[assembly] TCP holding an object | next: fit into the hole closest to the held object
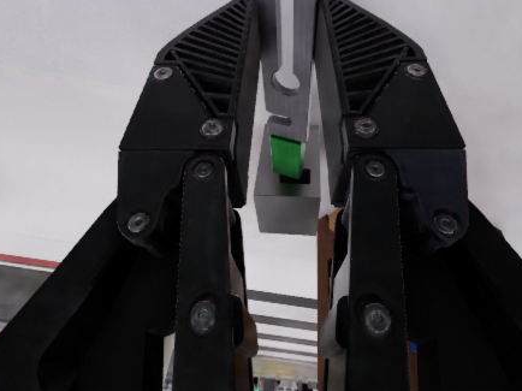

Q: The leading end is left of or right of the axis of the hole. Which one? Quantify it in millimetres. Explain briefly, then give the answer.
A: Leading end at (288, 170), hole at (294, 175)
Gap along the axis ≈ 3.8 mm
Pushed straight in, it lands at (288, 173)
Its miss has a component of 6.2 px left
Scale that way ≈ 1.54 px/mm
Offset = 6.2 / 1.54 = 4.0 mm
Answer: left, 4.0 mm
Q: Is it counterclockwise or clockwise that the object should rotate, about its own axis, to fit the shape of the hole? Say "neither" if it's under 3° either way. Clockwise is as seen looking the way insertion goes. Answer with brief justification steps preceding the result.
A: Across its leading end, its midline runs from (275, 166) to (301, 174)
Matched to the hole, that would run from (274, 169) to (302, 170)
So it's rolled about 16° clockwise
Answer: counterclockwise
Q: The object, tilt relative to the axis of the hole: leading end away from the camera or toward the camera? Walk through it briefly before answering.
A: Leading end at (288, 170)
50 mm back along its center line: (287, 115)
If it were straight, that would be at (287, 107)
The difference has a component of 7.1 px toward the camera
At about 1.25 px/mm, that's 7.1 / 1.25 = 5.7 mm
Its rear end leans asin(5.7 / 50) = 7° that way, so its leading end points away from the camera
Answer: away
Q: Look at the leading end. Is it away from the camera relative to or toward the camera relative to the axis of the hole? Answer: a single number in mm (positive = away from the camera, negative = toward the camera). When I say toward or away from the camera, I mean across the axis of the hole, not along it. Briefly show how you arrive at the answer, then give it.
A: Leading end at (288, 170), hole at (294, 175)
Gap along the axis ≈ 3.8 mm
Pushed straight in, it lands at (288, 173)
Its miss has a component of 2.0 px away from the camera
Scale that way ≈ 1.2 px/mm
Offset = 2.0 / 1.2 = 1.7 mm
Answer: 1.7
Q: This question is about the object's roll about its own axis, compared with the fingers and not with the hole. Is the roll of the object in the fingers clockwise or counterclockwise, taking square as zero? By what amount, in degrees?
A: clockwise, 19°
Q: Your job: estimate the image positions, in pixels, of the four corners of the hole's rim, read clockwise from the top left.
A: (279, 167), (310, 169), (310, 184), (277, 183)
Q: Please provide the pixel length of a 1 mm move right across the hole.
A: 1.5
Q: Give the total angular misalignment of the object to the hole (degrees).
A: 7°
